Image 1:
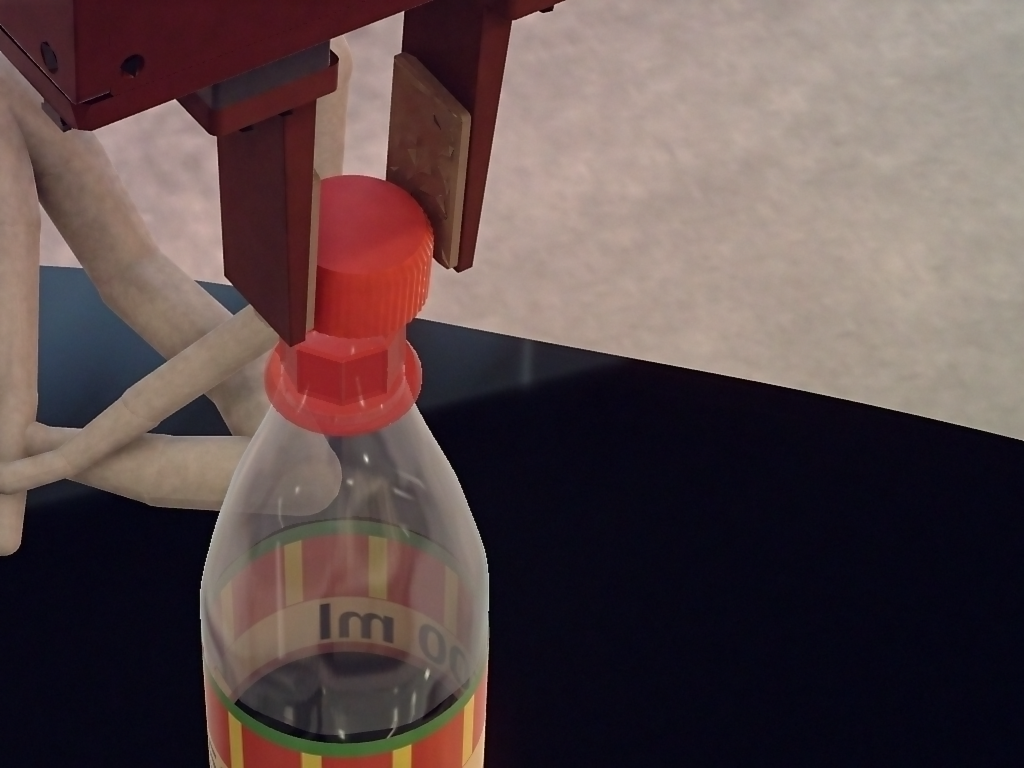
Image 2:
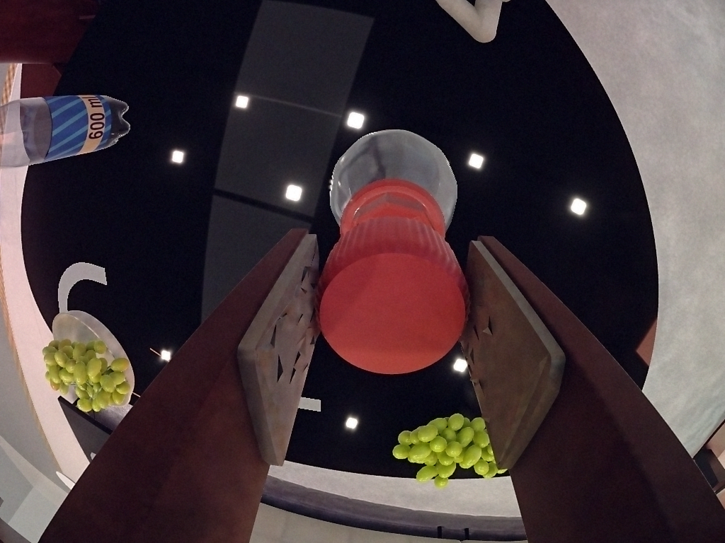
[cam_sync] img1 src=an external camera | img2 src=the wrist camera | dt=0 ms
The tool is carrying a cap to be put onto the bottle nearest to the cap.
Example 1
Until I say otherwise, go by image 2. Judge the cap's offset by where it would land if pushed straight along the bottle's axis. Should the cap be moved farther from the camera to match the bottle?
No
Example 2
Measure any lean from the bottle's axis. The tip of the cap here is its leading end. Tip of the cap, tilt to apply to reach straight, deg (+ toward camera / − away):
-3°
